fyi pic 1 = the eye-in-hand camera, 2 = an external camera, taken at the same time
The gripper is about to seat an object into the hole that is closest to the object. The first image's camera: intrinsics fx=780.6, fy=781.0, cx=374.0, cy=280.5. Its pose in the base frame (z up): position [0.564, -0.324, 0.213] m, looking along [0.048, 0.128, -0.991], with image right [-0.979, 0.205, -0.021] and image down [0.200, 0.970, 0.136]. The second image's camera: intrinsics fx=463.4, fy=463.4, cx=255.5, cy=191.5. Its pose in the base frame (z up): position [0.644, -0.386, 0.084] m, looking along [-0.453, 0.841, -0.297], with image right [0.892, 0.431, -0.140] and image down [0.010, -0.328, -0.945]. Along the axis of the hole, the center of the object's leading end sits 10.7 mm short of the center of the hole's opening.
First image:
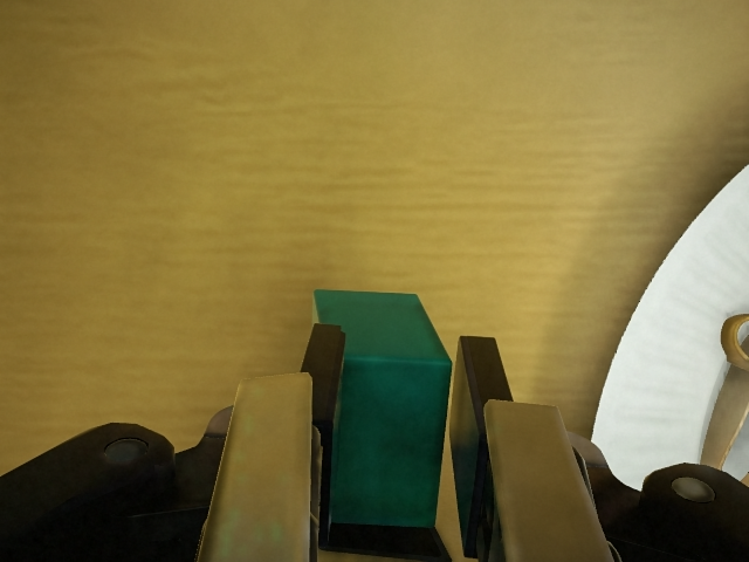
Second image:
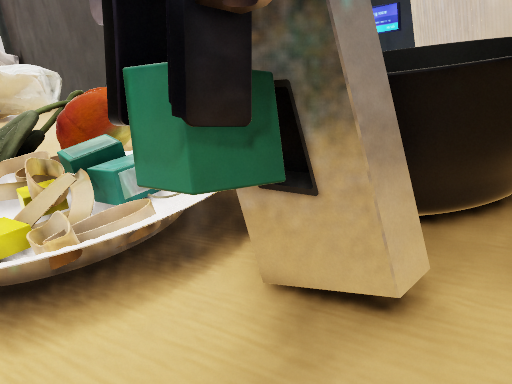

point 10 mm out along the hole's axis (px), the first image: [376, 469]
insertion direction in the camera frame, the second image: [0.68, -0.31, 0.67]
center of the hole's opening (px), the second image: [272, 137]
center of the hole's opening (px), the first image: [371, 514]
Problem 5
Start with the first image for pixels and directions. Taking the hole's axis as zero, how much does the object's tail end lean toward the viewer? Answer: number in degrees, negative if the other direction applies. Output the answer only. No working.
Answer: 14
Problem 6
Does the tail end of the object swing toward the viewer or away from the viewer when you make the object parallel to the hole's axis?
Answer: away
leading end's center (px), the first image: [366, 476]
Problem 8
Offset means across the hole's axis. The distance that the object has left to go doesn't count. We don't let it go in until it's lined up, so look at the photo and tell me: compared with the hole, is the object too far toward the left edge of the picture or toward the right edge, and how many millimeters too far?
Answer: Toward the left edge, 1.9 mm
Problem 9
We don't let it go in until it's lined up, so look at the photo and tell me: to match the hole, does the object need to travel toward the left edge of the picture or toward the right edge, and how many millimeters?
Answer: Toward the right edge, 1.9 mm
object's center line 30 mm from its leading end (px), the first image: [370, 343]
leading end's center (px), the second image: [251, 126]
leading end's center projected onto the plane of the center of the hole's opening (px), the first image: [360, 526]
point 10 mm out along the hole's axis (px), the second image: [250, 145]
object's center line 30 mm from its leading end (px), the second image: [171, 124]
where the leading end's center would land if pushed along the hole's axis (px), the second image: [274, 119]
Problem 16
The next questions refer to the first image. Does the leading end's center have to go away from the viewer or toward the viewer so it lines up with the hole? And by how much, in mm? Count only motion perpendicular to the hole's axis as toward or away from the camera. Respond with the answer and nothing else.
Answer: away, 6.0 mm
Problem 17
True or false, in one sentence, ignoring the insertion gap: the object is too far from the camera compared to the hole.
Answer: False, it is not too far from the camera.
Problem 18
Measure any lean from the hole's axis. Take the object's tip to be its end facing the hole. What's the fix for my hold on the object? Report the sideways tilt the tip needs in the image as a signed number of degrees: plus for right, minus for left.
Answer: -3°
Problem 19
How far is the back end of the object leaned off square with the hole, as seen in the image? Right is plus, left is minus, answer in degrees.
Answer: -3°
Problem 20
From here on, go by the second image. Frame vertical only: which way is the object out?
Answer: Toward the top
